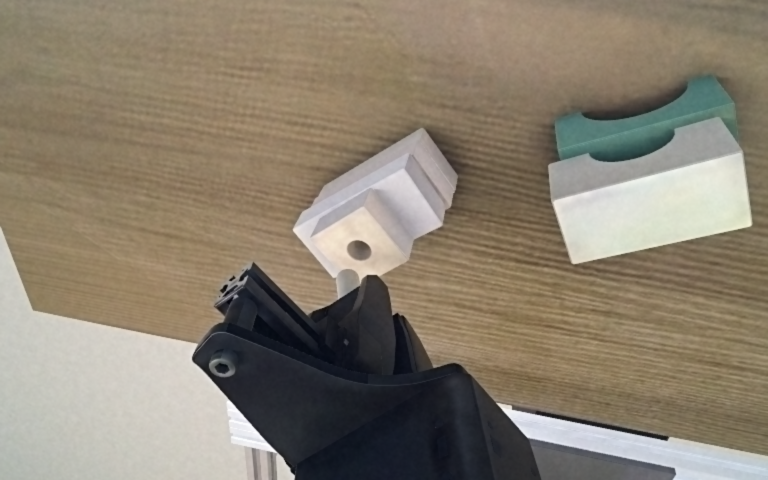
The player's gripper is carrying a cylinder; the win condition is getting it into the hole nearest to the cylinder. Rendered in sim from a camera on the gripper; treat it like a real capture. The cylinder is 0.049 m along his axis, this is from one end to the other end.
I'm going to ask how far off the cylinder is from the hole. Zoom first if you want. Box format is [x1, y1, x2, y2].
[300, 210, 400, 310]
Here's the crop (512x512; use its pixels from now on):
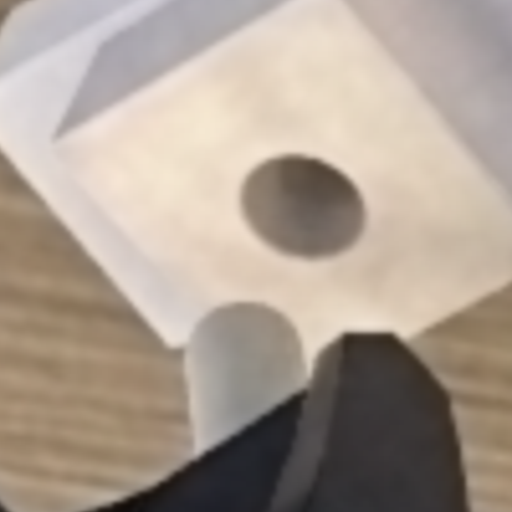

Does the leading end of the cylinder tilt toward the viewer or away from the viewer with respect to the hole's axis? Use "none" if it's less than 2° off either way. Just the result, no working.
Away

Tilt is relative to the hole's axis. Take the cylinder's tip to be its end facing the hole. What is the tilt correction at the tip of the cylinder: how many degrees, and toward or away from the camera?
18° toward the camera

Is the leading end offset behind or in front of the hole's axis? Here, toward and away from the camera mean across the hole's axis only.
Behind

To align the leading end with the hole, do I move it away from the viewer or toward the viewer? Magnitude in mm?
2.1 mm toward

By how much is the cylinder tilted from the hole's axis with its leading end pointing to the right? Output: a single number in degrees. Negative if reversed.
-13

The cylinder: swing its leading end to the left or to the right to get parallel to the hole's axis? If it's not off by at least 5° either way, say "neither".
Right

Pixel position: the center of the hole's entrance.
[302, 209]

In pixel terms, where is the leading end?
[243, 354]

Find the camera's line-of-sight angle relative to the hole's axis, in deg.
39

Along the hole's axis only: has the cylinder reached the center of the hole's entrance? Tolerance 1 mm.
No

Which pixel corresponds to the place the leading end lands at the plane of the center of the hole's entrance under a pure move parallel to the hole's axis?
[291, 227]
